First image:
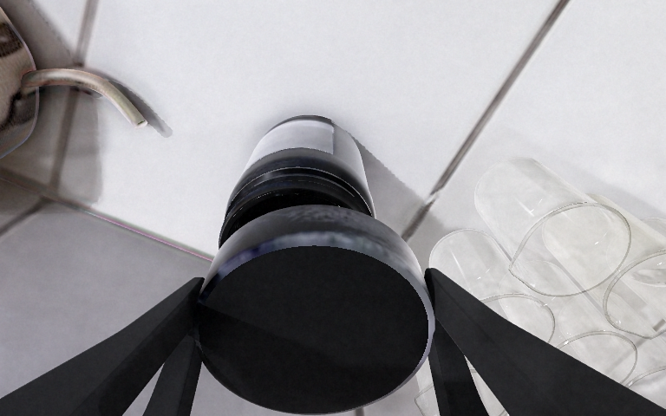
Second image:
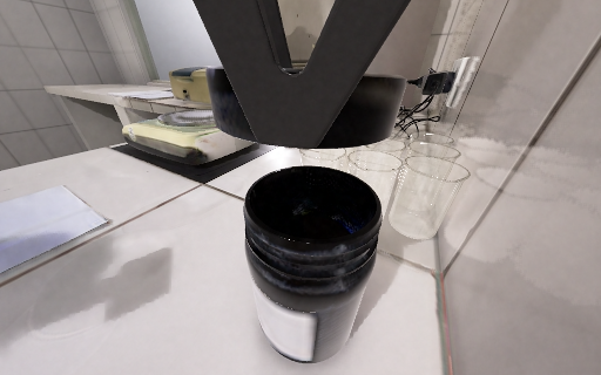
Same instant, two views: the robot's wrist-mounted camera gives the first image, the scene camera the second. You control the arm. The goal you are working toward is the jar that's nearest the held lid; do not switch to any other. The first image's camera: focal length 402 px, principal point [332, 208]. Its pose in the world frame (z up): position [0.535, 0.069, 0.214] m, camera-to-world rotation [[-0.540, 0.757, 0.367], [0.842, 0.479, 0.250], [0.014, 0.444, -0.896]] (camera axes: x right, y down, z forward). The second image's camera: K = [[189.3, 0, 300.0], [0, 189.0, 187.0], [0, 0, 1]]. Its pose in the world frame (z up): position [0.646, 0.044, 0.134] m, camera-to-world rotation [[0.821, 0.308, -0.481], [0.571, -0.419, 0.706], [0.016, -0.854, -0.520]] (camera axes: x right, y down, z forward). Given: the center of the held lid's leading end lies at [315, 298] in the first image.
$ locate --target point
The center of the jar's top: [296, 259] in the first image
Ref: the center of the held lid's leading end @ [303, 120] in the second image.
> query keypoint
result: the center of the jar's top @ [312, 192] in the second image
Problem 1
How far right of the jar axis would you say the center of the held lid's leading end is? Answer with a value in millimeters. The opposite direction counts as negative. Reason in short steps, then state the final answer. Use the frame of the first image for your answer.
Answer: Leading end at [315, 298], jar at [296, 259]
Gap along the axis ≈ 28.4 mm
Pushed straight on, it lands at [317, 248]
Its miss has a component of 19.8 px right
Scale that way ≈ 2.72 px/mm
Offset = 19.8 / 2.72 = 7.3 mm
Final answer: 7.3

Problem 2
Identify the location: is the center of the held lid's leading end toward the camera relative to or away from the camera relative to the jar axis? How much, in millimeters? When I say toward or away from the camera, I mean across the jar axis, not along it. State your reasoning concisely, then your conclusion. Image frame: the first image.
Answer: The first image: leading end at [315, 298], jar at [296, 259]
The second image: leading end at [303, 120], jar at [312, 192]
Let g be the gap along the axis, d the offset away from the first image's camera, and s the offset to the right in the first image
s ≈ 7.3 mm
In the first image it looks 11.1 mm out along the axis: 0.56 g + 0.83 d - 0.04 s = 11.1
In the second image it looks 28.0 mm out along the axis: 0.84 g - 0.03 d + 0.54 s = 28.0
Solving: g = 28.4 mm, d = -5.5 mm
Final answer: Toward, 5.5 mm

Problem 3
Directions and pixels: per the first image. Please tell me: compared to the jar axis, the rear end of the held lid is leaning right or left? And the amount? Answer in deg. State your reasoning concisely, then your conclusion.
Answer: Leading end at [315, 298]
10 mm back along its center line: [315, 322]
If it were straight, that would be at [314, 321]
The difference has a component of 0.3 px right
At about 3.57 px/mm, that's 0.3 / 3.57 = 0.1 mm
Its rear end leans asin(0.1 / 10) = 1° that way, so its leading end points left
Final answer: Right, 1°

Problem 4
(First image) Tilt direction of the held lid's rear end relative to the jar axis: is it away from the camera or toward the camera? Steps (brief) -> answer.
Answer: If it were straight, the held lid would be seen about 39° from end-on
It's seen about 41° from end-on
Its rear end leans 41 - 39 = 2° away from the camera, so its leading end points toward the camera
Final answer: Away

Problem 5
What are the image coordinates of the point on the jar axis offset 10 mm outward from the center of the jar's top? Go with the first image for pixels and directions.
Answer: [294, 275]

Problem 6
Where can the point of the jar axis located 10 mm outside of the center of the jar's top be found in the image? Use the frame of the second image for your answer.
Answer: [313, 172]

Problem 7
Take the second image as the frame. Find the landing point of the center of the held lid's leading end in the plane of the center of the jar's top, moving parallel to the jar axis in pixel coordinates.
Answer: [302, 183]
